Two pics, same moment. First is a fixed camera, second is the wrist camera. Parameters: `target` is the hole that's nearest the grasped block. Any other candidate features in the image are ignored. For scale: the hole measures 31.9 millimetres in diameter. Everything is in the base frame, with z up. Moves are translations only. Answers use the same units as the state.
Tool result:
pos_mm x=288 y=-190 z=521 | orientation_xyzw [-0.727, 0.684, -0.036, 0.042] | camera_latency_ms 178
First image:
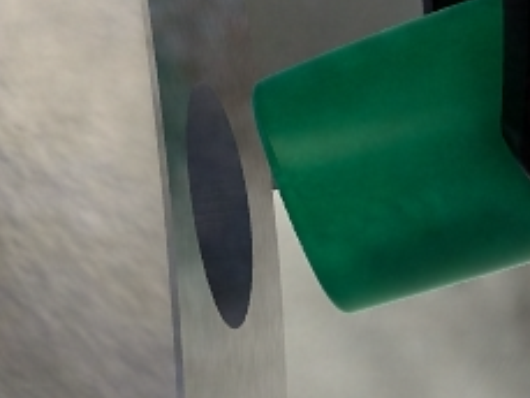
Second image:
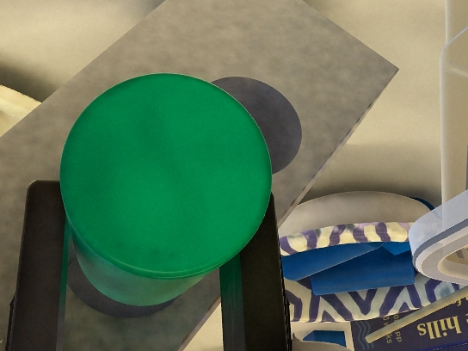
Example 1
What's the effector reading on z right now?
521
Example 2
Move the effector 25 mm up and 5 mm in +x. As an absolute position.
x=293 y=-190 z=546
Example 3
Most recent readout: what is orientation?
[-0.727, 0.684, -0.036, 0.042]
